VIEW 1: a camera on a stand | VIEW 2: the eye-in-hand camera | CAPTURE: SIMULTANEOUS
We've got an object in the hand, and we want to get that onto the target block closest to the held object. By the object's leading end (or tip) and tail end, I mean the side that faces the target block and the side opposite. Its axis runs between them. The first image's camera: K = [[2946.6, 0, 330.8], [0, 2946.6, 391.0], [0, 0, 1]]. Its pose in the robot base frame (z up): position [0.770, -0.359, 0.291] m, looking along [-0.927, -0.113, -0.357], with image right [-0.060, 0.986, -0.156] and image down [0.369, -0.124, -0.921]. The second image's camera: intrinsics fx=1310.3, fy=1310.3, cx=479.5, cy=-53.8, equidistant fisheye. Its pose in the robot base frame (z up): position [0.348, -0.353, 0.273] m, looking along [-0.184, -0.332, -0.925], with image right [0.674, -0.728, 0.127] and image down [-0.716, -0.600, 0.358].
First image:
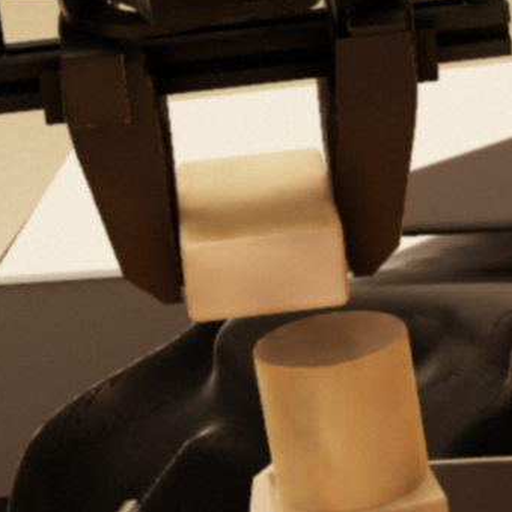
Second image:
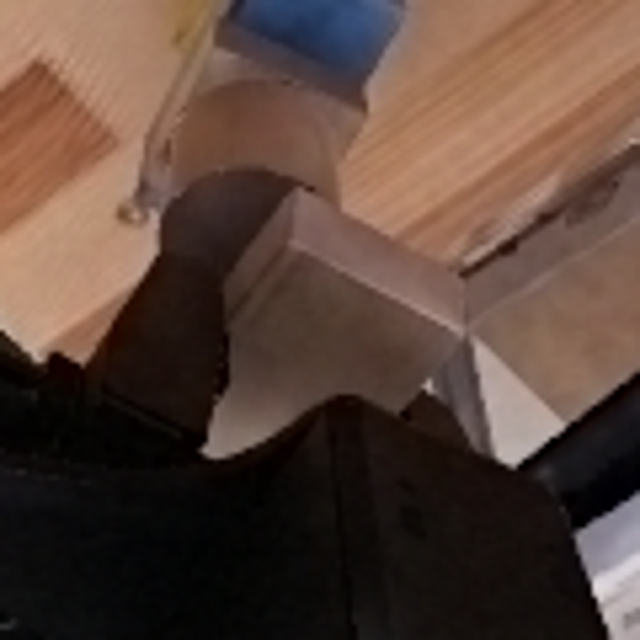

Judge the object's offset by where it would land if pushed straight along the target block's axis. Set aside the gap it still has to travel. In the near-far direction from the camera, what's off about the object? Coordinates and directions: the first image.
It's too far from the camera.
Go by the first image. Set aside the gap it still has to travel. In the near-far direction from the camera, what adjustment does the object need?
Move it nearer the camera.
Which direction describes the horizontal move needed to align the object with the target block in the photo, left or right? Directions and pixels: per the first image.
Right
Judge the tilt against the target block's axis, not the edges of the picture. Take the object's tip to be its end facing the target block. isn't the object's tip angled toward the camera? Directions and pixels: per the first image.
yes
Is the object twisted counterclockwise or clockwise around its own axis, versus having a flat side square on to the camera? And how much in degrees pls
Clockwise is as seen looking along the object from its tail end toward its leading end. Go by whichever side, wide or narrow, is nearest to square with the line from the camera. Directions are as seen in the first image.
counterclockwise, 0.7°
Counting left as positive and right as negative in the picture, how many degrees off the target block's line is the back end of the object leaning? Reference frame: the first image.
-3.4°
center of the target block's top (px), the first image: (329, 338)
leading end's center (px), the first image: (263, 270)
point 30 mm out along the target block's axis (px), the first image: (304, 186)
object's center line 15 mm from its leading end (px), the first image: (254, 193)
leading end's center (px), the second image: (273, 364)
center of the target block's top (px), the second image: (249, 247)
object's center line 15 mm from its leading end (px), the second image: (265, 429)
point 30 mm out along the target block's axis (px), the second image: (245, 369)
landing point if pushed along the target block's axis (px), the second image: (273, 317)
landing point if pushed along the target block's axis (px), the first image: (273, 330)
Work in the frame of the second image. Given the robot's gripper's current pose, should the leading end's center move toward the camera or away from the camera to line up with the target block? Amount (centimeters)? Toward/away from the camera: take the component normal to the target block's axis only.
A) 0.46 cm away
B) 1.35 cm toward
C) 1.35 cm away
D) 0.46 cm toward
B
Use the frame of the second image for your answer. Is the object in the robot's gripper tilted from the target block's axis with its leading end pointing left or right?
right
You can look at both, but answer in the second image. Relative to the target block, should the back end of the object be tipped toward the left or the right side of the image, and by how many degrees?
Toward the right side, 4.3 degrees
